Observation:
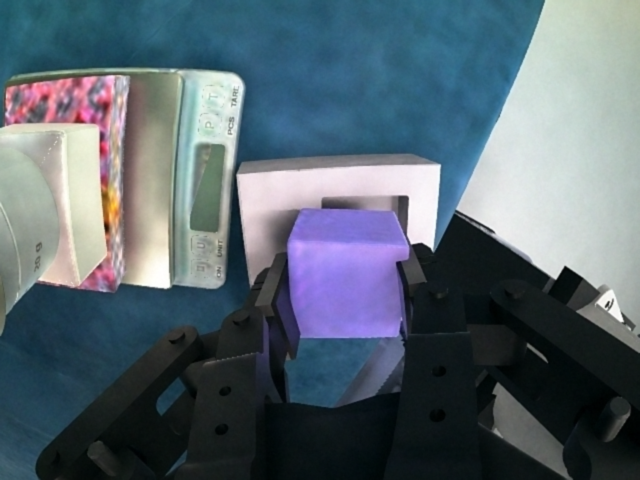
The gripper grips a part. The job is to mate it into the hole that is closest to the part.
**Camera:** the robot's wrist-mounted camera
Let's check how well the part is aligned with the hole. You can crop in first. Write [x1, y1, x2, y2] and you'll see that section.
[230, 100, 500, 370]
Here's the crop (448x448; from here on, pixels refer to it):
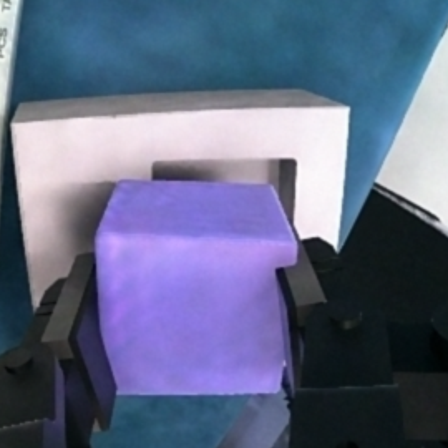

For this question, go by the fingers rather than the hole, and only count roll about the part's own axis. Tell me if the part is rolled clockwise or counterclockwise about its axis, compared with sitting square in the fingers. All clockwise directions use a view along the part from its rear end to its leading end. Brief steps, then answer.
Across its leading end, its midline runs from (118, 247) to (271, 247)
Square in the fingers, that would run from (120, 259) to (270, 234)
So it's rolled about 10° clockwise
=> Clockwise

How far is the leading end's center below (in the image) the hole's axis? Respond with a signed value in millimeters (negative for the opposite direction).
2.6

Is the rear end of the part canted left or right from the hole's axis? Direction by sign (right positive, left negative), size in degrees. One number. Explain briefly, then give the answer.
Leading end at (195, 247)
30 mm back along its center line: (195, 311)
If it were straight, that would be at (229, 308)
The difference has a component of 33.2 px left
At about 4.85 px/mm, that's 33.2 / 4.85 = 6.8 mm
Its rear end leans asin(6.8 / 30) = 13° that way, so its leading end points right
=> -13

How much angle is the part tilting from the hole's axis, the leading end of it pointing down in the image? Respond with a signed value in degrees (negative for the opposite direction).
-1

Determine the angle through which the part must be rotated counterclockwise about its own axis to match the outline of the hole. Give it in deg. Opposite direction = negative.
0

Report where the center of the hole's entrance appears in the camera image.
(225, 226)

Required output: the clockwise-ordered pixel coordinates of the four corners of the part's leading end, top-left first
(114, 178), (275, 178), (266, 309), (122, 309)

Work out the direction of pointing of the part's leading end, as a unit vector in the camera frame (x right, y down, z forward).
[0.07, -0.40, 0.92]

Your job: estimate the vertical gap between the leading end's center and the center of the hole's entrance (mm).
5.9

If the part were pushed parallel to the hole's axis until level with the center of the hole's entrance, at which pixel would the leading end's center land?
(189, 238)
